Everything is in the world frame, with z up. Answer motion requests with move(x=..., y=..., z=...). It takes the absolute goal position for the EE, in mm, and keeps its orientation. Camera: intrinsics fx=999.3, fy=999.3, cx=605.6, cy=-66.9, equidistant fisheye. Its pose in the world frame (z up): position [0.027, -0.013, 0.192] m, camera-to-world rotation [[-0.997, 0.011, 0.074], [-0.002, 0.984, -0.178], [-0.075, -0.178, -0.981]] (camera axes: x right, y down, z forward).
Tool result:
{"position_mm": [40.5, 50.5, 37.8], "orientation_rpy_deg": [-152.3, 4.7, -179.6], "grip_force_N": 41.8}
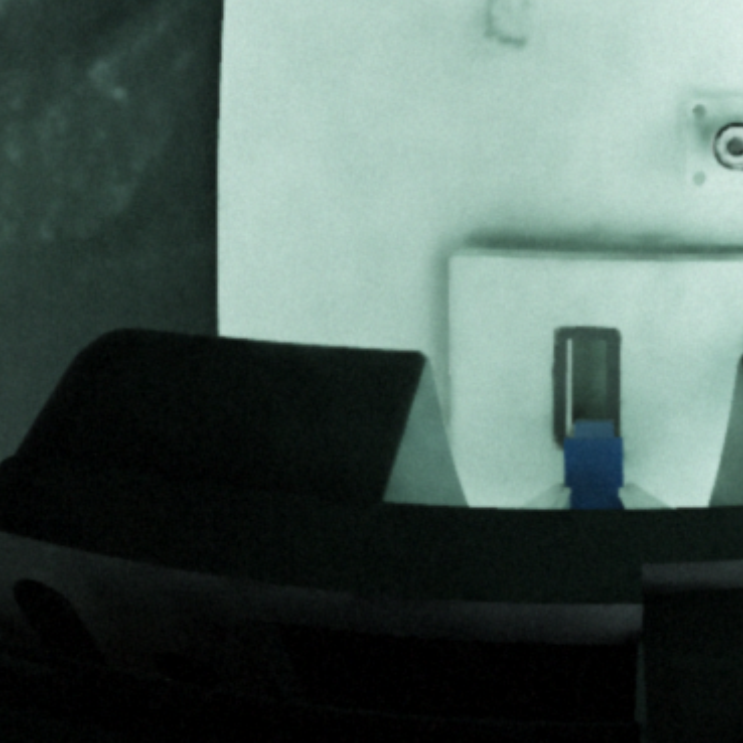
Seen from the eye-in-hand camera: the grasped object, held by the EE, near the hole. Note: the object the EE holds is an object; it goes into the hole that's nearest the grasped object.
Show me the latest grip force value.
41.8 N

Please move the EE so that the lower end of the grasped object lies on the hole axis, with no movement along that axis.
move(x=42.7, y=39.0, z=37.8)
